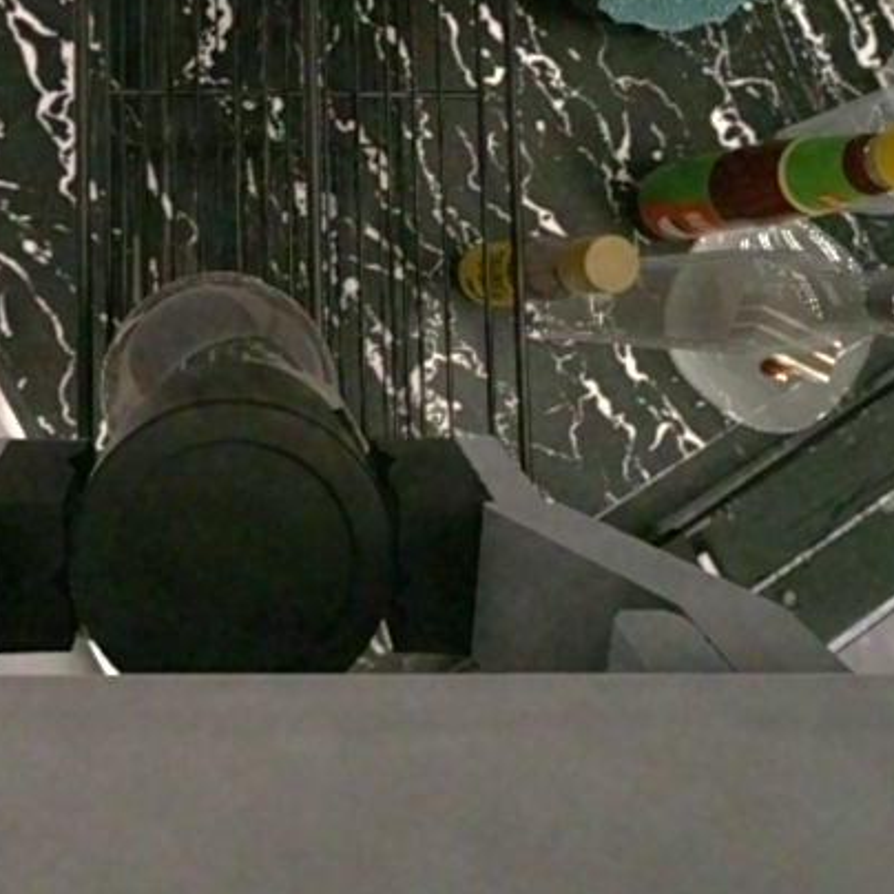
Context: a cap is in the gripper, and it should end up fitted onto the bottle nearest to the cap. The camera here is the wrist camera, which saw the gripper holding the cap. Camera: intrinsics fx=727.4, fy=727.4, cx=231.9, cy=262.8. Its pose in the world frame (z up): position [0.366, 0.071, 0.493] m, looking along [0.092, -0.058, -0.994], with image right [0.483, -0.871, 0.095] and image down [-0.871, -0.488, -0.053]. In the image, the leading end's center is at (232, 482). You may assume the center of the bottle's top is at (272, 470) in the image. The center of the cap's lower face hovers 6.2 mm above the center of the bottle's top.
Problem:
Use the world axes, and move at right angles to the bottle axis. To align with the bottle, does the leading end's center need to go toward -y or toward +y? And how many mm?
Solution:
5.5 mm -y

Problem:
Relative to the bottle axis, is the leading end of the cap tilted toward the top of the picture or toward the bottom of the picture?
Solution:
up

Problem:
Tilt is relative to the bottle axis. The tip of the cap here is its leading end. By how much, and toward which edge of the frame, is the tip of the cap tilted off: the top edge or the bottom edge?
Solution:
6° toward the top edge

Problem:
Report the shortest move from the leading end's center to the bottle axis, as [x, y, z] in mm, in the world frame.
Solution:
[3.0, -5.5, 0.0]

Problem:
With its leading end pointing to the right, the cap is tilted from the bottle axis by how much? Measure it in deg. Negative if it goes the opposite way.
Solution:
6

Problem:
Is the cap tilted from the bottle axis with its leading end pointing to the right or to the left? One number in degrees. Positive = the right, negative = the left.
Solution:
6

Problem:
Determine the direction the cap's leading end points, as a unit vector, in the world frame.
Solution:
[0.14, -0.04, -0.99]

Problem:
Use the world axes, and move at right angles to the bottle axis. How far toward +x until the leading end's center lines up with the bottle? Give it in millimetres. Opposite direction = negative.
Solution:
3.0

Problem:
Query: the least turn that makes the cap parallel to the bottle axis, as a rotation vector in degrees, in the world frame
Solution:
[2, 8, 0]

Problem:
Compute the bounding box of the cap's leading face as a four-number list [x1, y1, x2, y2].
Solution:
[108, 358, 357, 602]

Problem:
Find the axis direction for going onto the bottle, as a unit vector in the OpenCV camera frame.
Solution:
[-0.10, 0.05, 0.99]

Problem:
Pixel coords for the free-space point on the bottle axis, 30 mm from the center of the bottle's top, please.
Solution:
(317, 538)

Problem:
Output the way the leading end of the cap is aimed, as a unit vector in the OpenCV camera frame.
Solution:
[0.01, -0.05, 1.00]

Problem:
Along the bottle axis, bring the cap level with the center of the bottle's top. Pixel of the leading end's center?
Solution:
(228, 471)
